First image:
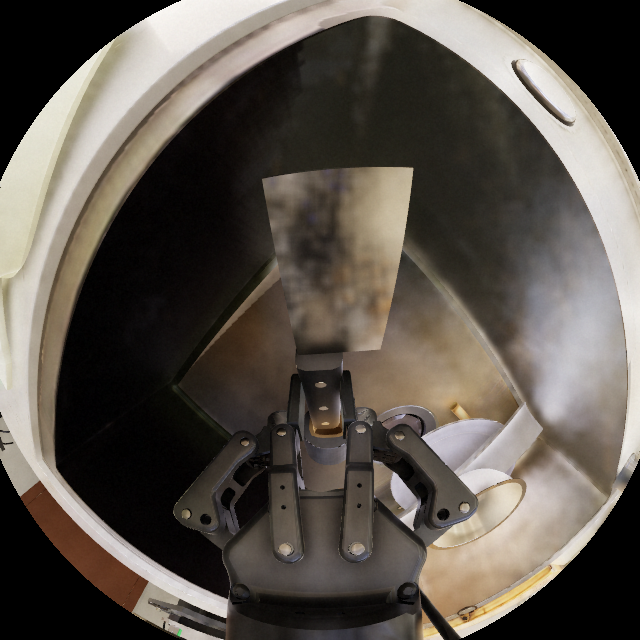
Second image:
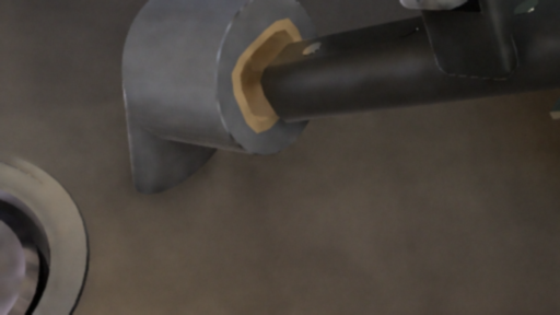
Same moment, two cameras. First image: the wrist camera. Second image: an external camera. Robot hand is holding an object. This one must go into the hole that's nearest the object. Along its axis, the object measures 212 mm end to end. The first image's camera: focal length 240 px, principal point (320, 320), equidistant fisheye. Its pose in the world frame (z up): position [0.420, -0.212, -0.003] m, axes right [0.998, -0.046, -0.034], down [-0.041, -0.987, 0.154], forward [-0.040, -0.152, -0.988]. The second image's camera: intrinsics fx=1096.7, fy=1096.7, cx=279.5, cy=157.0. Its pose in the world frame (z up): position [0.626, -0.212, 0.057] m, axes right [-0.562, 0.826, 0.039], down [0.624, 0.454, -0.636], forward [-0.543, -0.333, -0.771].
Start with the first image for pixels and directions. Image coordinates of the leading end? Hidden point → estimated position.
(325, 419)
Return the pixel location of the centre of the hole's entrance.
(328, 424)
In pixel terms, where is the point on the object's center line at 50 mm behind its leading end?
(323, 400)
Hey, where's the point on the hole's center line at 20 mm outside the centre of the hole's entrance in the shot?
(327, 413)
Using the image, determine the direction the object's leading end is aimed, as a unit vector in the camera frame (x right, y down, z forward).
[0.06, 0.66, 0.75]
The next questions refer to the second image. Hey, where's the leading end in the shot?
(290, 81)
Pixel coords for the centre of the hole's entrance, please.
(272, 74)
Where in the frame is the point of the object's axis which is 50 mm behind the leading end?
(404, 61)
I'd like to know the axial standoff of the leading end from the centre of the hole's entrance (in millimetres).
4.6 mm
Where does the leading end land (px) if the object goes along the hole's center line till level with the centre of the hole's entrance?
(279, 80)
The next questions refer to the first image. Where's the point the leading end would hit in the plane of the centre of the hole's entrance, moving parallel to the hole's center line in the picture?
(326, 421)
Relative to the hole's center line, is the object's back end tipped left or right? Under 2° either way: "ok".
ok
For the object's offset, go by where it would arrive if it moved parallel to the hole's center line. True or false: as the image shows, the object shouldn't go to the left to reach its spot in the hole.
True
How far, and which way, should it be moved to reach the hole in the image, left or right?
1.8 mm right
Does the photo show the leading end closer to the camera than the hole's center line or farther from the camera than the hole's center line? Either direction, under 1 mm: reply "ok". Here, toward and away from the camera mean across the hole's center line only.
farther
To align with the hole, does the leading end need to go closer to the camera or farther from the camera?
closer
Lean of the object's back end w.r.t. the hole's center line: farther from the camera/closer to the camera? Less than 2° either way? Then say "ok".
closer
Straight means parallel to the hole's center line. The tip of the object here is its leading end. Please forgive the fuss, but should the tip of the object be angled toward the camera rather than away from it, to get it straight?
Yes
